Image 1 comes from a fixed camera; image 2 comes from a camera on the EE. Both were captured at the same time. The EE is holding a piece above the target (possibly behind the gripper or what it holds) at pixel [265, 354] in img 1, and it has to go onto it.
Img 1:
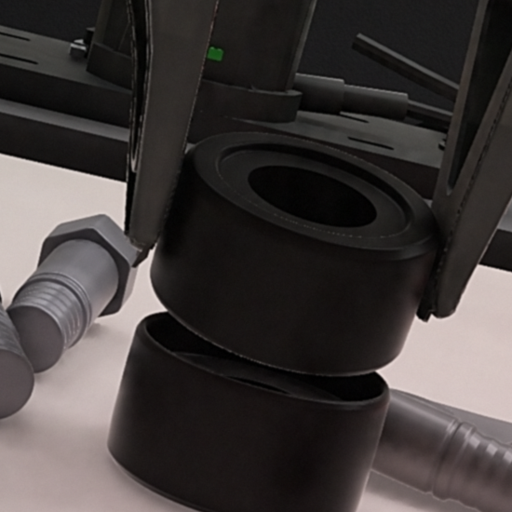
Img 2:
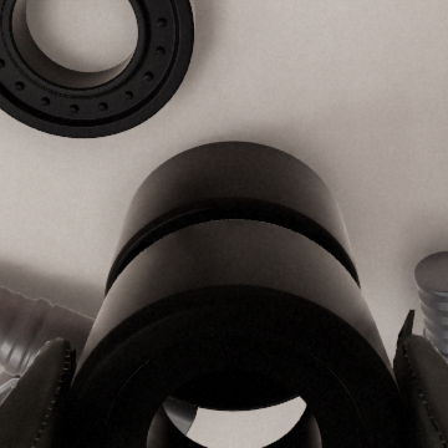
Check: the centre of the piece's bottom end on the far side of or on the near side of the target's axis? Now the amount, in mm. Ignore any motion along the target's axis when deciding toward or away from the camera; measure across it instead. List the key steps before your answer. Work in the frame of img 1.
Img 1: leading end at (275, 310), target at (265, 354)
Img 2: leading end at (235, 349), target at (233, 314)
Let g be the gap along the axis, d the offset away from img 1's camera, and s the offset to the right in img 1
s ≈ -0.3 mm
In img 1 it looks 7.8 mm out along the axis: 0.97 g + 0.25 d = 7.8
In img 2 it looks 5.2 mm out along the axis: 0.66 g + 0.75 d - 0.12 s = 5.2
Solving: g = 8.1 mm, d = -0.2 mm
Answer: near side, 0.2 mm

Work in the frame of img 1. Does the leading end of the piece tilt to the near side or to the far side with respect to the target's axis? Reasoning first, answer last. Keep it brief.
If it were straight, the piece would be seen about 77° from end-on
It's seen about 66° from end-on
Its back end leans 77 - 66 = 11° to the near side, so its leading end points to the far side
Answer: far side

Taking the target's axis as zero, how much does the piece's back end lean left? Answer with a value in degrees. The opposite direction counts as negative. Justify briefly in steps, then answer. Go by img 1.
Leading end at (275, 310)
20 mm back along its center line: (309, 205)
If it were straight, that would be at (306, 198)
The difference has a component of 4.2 px right
At about 5.99 px/mm, that's 4.2 / 5.99 = 0.7 mm
Its back end leans asin(0.7 / 20) = 2° that way, so its leading end points left
Answer: -2
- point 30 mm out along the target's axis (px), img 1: (311, 187)
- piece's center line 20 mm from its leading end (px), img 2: (234, 440)
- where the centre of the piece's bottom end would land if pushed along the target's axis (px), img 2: (235, 314)
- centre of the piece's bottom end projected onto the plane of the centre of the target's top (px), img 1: (263, 354)

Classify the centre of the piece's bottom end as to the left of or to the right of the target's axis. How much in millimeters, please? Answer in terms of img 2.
right, 0.3 mm
